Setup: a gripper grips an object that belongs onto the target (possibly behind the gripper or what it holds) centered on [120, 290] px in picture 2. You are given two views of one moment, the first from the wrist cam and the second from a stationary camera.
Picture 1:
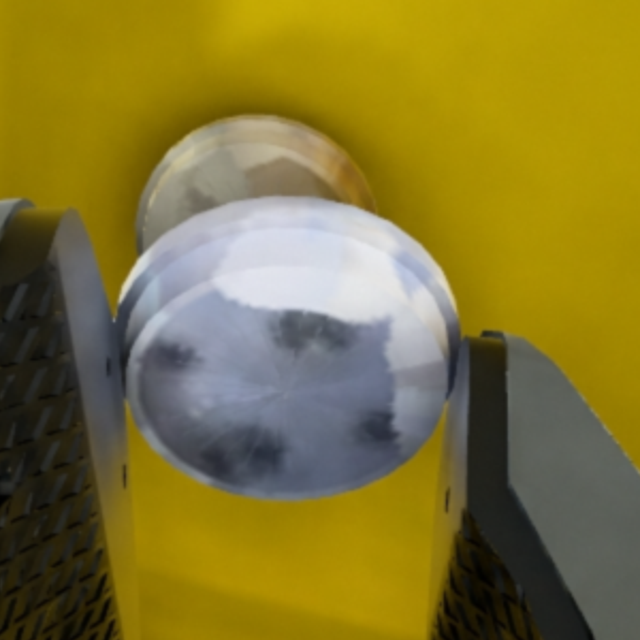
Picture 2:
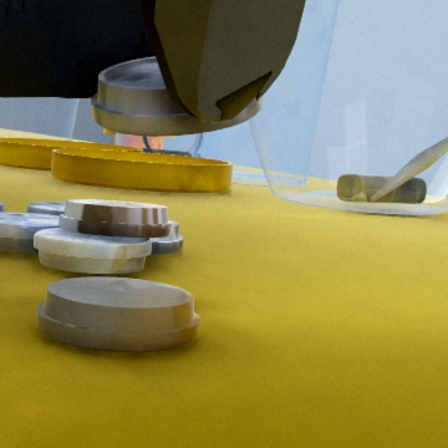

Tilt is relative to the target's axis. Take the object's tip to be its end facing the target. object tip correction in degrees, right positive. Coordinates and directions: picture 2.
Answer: -9
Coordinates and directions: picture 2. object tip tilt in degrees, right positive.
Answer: 9
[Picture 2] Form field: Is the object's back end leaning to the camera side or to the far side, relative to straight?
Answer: The back end leans 15° to the camera side.
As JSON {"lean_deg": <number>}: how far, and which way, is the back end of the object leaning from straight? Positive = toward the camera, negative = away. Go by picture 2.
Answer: {"lean_deg": 15}
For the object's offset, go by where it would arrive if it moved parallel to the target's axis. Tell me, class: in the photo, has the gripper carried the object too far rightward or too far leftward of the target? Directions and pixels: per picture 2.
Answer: It has carried it too far rightward.
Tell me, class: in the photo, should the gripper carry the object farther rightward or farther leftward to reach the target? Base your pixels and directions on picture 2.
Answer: It should carry it farther leftward.
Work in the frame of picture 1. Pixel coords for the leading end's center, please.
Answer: x=286, y=330
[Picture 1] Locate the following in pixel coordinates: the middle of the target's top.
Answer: x=253, y=251
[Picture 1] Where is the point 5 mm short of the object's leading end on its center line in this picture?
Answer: x=286, y=377
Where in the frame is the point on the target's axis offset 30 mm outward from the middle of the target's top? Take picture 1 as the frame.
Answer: x=213, y=392
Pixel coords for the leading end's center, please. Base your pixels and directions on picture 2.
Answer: x=178, y=112
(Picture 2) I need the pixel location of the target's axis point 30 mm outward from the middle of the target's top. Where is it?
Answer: x=132, y=98
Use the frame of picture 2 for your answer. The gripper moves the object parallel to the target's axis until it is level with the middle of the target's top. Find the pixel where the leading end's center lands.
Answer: x=165, y=294
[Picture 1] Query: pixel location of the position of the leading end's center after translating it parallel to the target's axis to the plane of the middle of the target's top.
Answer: x=306, y=210
